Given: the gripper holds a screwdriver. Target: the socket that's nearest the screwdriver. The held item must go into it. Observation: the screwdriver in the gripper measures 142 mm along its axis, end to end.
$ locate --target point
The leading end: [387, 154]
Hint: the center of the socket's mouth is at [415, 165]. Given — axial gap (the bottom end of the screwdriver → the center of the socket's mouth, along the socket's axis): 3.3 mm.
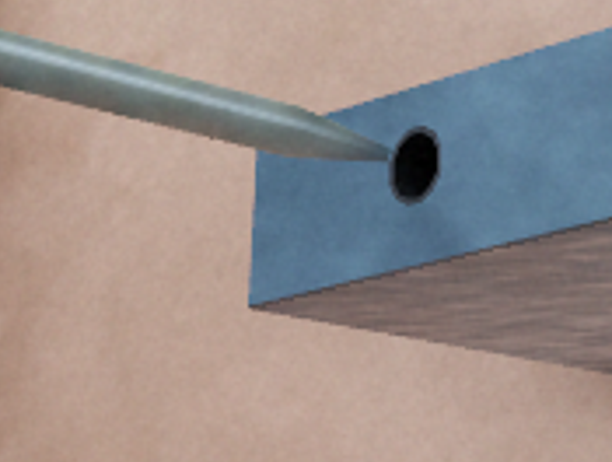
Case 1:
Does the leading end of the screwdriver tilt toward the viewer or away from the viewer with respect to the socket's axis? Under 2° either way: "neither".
Toward

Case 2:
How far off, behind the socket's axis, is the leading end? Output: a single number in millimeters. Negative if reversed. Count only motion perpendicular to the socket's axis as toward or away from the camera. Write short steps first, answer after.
Leading end at [387, 154], socket at [415, 165]
Gap along the axis ≈ 3.3 mm
Pushed straight in, it lands at [418, 162]
Its miss has a component of 2.3 px toward the viewer
Scale that way ≈ 8.3 px/mm
Offset = 2.3 / 8.3 = 0.3 mm
Answer: -0.3

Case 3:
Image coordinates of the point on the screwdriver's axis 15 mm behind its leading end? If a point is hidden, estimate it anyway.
[202, 111]

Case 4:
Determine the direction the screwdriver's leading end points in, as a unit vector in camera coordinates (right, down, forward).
[0.83, 0.27, 0.49]

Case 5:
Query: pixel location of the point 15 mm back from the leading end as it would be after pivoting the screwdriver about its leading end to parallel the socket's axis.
[233, 115]
